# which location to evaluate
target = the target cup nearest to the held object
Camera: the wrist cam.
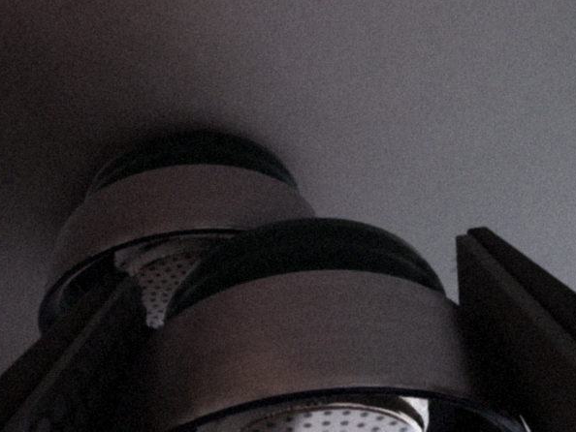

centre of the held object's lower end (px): (308, 319)
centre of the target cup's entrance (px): (199, 320)
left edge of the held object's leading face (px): (171, 328)
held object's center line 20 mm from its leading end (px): (315, 407)
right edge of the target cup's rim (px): (330, 299)
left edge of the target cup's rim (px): (52, 344)
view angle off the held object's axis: 52°
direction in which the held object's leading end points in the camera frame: [-0.11, -0.53, 0.84]
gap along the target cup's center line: 9.8 mm
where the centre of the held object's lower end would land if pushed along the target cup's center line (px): (301, 281)
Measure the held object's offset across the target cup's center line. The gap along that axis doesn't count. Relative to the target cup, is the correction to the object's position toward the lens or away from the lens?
Away from the lens
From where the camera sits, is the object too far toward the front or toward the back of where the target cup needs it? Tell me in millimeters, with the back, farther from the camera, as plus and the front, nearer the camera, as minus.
-10.2 mm
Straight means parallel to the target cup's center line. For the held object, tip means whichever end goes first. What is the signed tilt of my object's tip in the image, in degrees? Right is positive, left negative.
7°
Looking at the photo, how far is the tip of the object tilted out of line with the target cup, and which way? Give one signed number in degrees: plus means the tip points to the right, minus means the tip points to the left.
7°
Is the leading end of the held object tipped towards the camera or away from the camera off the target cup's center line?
away
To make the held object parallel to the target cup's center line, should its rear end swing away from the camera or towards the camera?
away
